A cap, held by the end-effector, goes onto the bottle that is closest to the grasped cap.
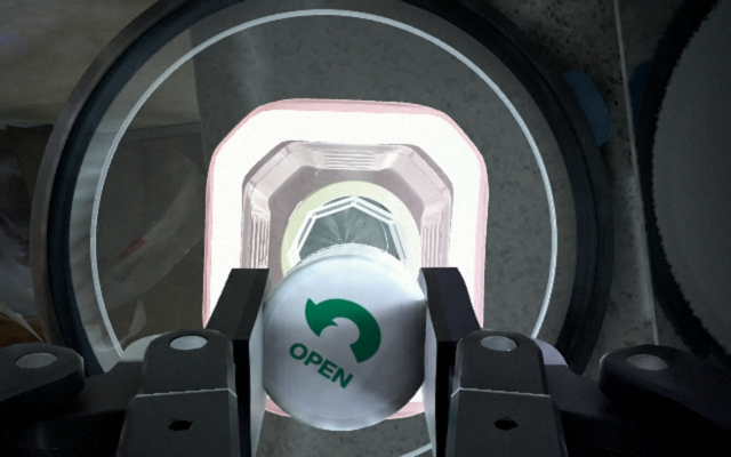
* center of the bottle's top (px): (350, 258)
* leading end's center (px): (348, 325)
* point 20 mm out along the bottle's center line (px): (351, 262)
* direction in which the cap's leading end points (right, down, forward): [-0.02, -0.03, 1.00]
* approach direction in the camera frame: [-0.03, 0.01, 1.00]
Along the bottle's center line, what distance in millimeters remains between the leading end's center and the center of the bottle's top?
Hard to tell from nearly end-on: probably 0 to 11 mm. A side view would settle it.
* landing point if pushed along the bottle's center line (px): (348, 322)
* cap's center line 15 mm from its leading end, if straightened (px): (349, 334)
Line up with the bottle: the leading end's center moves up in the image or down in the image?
up
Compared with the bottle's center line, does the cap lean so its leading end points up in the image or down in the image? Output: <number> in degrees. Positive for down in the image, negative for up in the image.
-2
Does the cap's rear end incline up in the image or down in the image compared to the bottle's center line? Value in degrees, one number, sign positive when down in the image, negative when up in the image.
2
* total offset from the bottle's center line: 12.7 mm
